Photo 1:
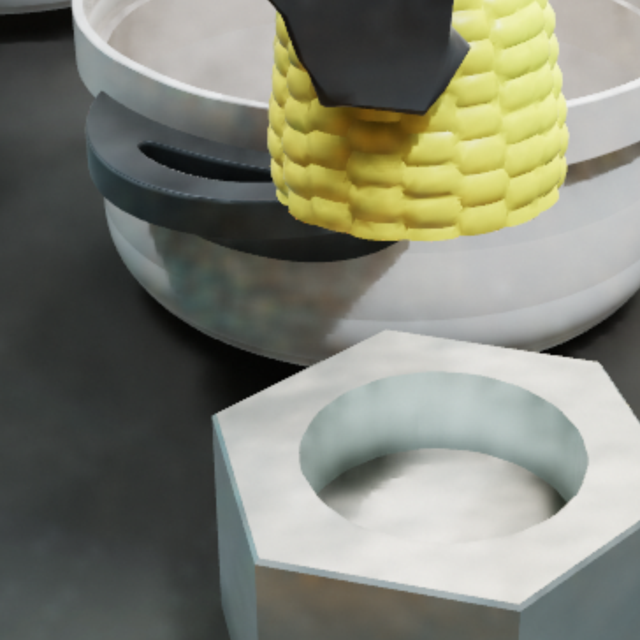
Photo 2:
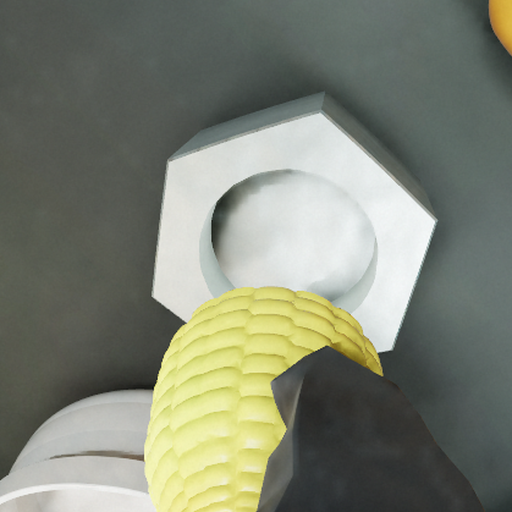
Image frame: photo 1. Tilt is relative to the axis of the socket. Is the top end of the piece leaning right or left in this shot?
Left.

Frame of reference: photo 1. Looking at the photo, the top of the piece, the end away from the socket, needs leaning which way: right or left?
right

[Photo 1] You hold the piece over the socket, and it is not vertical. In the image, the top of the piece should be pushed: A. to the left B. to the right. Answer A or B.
B

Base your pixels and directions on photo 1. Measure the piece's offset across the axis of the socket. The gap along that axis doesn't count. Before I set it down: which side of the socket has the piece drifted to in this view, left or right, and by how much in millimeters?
Left, 3.8 millimeters

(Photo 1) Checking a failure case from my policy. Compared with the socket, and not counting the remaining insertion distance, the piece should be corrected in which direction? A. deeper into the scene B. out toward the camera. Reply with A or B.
B

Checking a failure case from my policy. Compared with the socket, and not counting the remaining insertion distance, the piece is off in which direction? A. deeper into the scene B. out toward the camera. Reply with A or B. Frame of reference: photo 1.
A

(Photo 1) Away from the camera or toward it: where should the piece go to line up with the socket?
Toward it

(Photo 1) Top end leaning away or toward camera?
away
